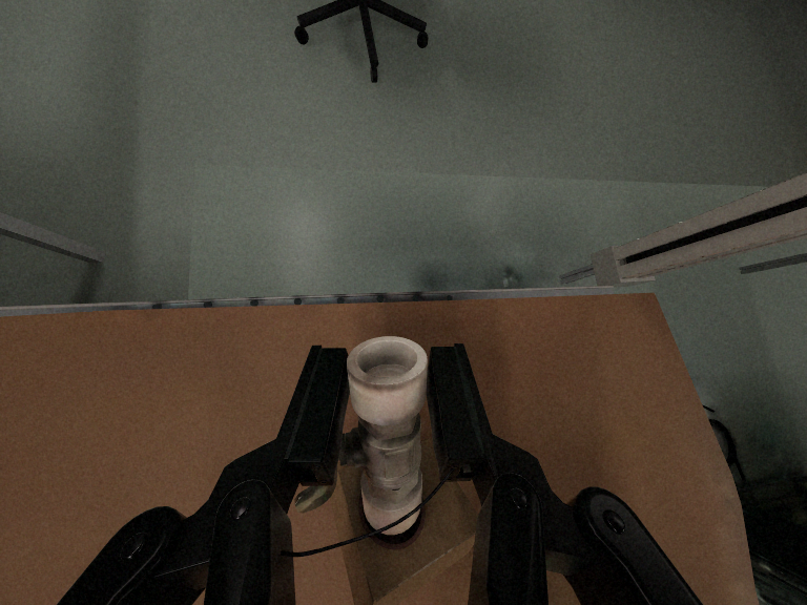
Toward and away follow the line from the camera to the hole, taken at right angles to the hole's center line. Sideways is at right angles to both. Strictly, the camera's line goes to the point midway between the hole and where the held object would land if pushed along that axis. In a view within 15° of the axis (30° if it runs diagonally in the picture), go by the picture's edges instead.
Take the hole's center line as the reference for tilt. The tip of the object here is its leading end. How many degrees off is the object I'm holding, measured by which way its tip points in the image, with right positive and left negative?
13°
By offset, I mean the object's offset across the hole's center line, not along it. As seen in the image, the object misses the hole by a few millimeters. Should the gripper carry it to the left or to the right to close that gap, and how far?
To the right, 1.3 mm
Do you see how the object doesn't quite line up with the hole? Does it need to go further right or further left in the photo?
It needs to go further right.
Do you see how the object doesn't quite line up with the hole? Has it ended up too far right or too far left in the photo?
It's ended up too far left.
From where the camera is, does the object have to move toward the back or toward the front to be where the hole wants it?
back
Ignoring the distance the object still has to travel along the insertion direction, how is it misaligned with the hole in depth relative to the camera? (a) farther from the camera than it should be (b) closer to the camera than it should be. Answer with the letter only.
b
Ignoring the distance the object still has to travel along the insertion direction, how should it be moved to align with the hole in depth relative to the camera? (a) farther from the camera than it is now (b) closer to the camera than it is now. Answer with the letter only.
a
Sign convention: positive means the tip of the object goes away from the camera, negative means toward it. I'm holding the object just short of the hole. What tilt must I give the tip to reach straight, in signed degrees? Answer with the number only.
-6
